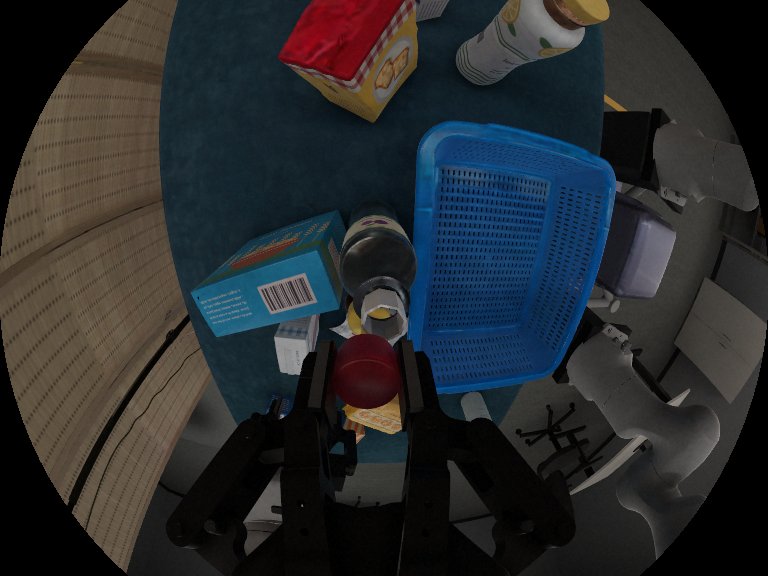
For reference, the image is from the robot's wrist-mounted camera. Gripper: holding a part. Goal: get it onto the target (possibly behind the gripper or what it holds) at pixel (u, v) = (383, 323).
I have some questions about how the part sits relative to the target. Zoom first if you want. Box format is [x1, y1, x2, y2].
[280, 280, 420, 420]
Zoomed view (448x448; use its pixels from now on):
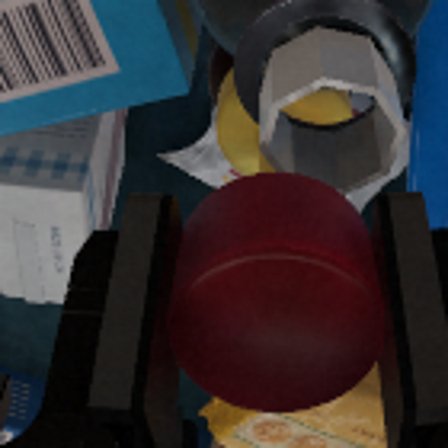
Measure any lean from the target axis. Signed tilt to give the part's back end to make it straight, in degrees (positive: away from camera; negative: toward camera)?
+11°
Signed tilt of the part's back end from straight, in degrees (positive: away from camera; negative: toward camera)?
-11°
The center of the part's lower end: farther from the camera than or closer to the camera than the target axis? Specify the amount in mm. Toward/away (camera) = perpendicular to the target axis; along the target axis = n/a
Farther, 9 mm
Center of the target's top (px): (332,140)
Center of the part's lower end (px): (276,257)
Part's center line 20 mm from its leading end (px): (276,335)
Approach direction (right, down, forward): [-0.06, -0.46, 0.88]
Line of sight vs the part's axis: 32 deg
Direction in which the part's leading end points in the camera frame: [-0.06, -0.28, 0.96]
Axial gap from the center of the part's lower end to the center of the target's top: 17 mm
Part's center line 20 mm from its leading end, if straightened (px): (277,355)
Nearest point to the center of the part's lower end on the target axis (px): (339,208)
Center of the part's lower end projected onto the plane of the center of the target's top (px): (275,186)
